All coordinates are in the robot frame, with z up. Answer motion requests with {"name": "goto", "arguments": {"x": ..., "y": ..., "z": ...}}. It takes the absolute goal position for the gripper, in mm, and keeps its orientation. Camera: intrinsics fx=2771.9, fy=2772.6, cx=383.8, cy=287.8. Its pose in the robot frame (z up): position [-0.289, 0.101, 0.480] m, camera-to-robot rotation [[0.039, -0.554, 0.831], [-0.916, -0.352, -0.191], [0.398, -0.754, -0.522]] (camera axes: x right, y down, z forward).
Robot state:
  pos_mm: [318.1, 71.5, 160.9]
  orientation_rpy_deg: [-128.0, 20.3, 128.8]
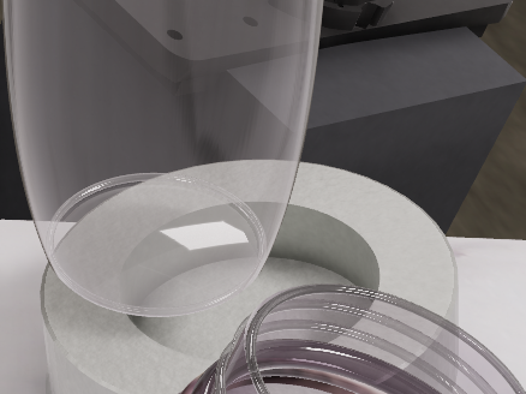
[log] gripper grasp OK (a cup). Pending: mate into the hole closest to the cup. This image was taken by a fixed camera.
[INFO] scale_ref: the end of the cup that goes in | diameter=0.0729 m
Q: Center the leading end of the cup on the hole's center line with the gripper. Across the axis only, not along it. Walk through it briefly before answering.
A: Now at [318.1, 71.5, 160.9]
Move by [-4.1, -24.1, 10.6]
x: 318.1 - 4.1 = 314.0
y: 71.5 - 24.1 = 47.4
z: 160.9 + 10.6 = 171.5
=> {"name": "goto", "arguments": {"x": 314.0, "y": 47.4, "z": 171.5}}
